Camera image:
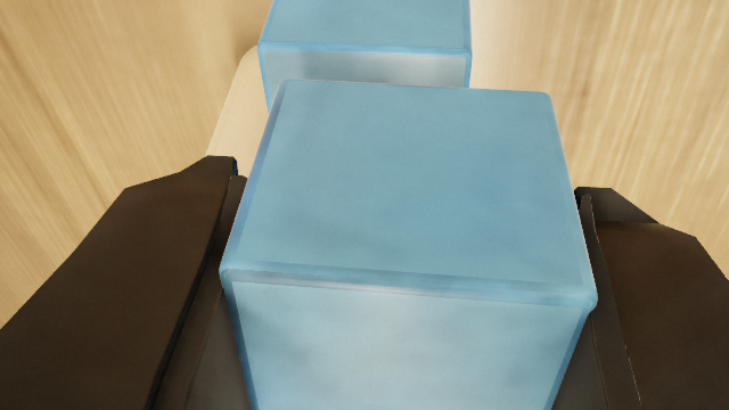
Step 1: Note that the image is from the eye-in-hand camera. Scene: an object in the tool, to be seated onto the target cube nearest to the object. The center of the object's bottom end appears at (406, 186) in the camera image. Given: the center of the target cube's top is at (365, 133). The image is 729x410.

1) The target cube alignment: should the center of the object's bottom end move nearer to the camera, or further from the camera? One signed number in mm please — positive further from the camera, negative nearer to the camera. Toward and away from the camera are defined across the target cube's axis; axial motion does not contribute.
3.7

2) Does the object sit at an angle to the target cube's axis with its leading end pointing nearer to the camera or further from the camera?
Further

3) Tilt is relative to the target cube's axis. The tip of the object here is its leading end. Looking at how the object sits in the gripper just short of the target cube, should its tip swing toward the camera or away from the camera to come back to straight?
Its tip should swing 5° toward the camera.

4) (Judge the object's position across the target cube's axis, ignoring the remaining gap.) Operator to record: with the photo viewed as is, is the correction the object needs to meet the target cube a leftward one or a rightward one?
Leftward

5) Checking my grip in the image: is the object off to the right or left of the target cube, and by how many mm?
Right, 6.2 mm

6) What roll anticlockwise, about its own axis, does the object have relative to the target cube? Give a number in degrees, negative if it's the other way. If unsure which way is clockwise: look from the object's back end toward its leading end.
-1
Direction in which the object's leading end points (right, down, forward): [0.08, -0.68, 0.73]
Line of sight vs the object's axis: 41°
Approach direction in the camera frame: [0.10, -0.74, 0.67]
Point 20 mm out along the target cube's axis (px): (350, 242)
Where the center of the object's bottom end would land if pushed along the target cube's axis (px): (411, 118)
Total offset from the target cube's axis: 7.2 mm
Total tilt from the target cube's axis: 5°
